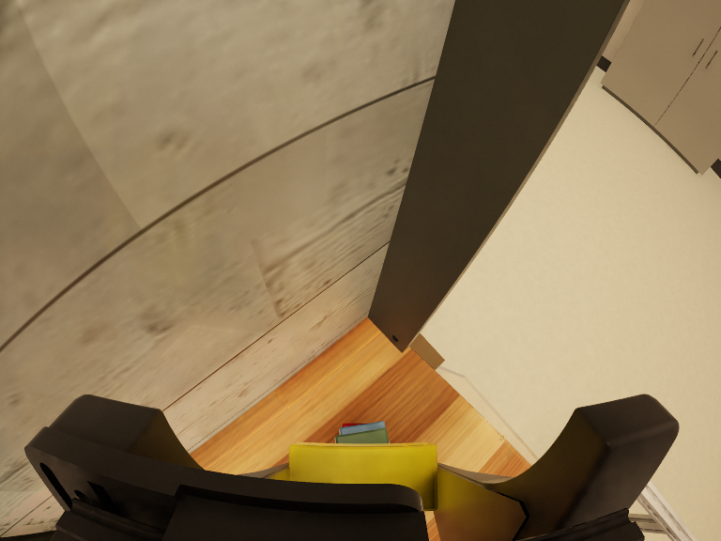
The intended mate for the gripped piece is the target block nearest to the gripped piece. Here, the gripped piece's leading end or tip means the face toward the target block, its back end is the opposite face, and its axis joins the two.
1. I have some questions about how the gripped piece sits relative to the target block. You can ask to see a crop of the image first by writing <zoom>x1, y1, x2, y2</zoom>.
<zoom>250, 321, 470, 541</zoom>
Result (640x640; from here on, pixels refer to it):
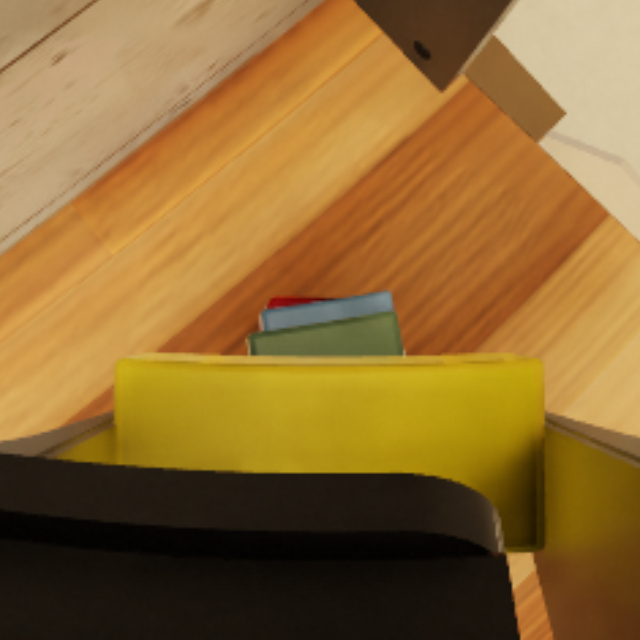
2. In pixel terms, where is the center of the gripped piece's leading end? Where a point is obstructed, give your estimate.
(327, 441)
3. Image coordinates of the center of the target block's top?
(335, 394)
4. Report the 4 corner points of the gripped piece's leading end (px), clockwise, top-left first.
(145, 351), (508, 351), (510, 516), (142, 517)
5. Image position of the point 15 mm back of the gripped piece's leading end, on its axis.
(328, 452)
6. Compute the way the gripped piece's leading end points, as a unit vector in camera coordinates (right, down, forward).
[-0.01, 0.43, 0.90]
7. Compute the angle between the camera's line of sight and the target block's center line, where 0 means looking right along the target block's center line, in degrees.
6
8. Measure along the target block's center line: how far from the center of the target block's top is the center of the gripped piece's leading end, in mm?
Can't tell exactly from nearly end-on: about 21 to 42 mm. A side view would settle it.
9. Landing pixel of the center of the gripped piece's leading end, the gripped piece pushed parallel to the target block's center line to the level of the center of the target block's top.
(314, 429)
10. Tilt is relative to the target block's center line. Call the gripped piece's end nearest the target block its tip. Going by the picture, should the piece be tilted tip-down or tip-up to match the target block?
tip-down
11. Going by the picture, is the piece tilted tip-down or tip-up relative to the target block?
tip-up
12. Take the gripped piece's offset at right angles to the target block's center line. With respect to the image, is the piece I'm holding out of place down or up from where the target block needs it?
down
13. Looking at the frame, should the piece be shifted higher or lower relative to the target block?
Higher
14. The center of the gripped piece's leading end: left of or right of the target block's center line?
left
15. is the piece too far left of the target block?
yes
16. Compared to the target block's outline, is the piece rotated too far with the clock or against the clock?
with
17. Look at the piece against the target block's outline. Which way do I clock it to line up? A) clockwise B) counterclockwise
B
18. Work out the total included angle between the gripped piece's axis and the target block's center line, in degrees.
5
